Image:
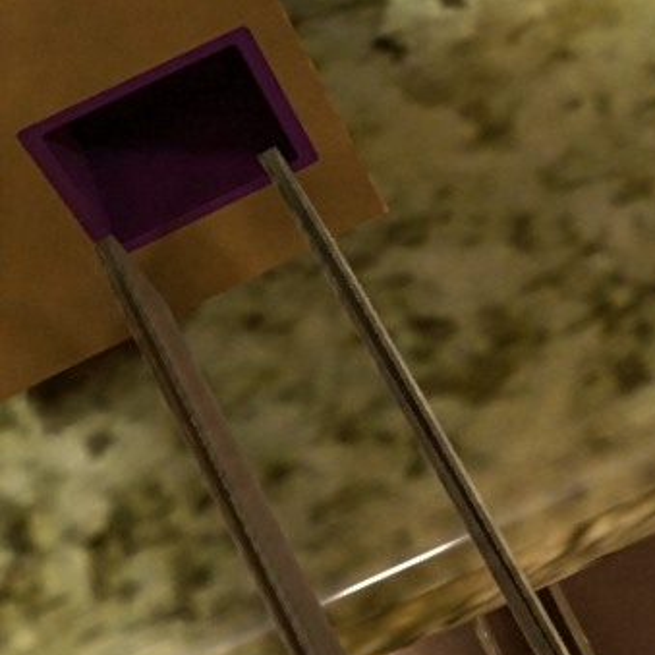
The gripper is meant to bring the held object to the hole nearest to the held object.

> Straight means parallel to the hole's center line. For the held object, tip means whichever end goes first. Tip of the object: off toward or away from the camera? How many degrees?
Toward, 7°

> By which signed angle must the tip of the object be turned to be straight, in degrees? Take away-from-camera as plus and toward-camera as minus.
+7°

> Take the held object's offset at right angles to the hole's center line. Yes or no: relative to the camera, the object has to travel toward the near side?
Yes

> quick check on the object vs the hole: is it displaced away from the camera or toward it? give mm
away from the camera, 4.3 mm

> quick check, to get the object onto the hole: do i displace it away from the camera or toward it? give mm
toward the camera, 4.3 mm

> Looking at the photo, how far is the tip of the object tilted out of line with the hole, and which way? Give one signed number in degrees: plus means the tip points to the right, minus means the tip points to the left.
-4°
